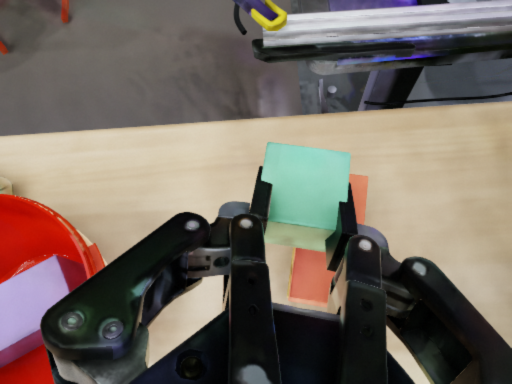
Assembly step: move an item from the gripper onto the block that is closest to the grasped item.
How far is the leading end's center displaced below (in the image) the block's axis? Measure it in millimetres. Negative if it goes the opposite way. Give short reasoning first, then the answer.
Leading end at (294, 213), block at (331, 233)
Gap along the axis ≈ 26.7 mm
Pushed straight on, it lands at (292, 226)
Its miss has a component of 7.7 px up in the image
Scale that way ≈ 1.7 px/mm
Offset = 7.7 / 1.7 = 4.5 mm
=> -4.5
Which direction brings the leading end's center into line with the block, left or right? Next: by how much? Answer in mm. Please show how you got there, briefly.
Leading end at (294, 213), block at (331, 233)
Gap along the axis ≈ 26.7 mm
Pushed straight on, it lands at (292, 226)
Its miss has a component of 38.1 px left
Scale that way ≈ 1.75 px/mm
Offset = 38.1 / 1.75 = 21.8 mm
=> right, 21.8 mm
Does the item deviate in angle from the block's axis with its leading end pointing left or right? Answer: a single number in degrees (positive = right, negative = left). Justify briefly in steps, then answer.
Leading end at (294, 213)
30 mm back along its center line: (301, 192)
If it were straight, that would be at (297, 193)
The difference has a component of 4.7 px right
At about 2.29 px/mm, that's 4.7 / 2.29 = 2.1 mm
Its tail end leans asin(2.1 / 30) = 4° that way, so its leading end points left
=> -4
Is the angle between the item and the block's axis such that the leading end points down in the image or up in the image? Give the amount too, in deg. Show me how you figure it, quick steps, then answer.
Leading end at (294, 213)
30 mm back along its center line: (301, 192)
If it were straight, that would be at (297, 193)
The difference has a component of 1.6 px up in the image
At about 2.15 px/mm, that's 1.6 / 2.15 = 0.7 mm
Its tail end leans asin(0.7 / 30) = 1° that way, so its leading end points down in the image
=> down, 1 degree
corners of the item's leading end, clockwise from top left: (263, 176), (333, 186), (327, 252), (253, 241)
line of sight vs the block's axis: 16 degrees
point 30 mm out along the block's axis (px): (338, 219)
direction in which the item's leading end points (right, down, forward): [-0.01, 0.36, 0.93]
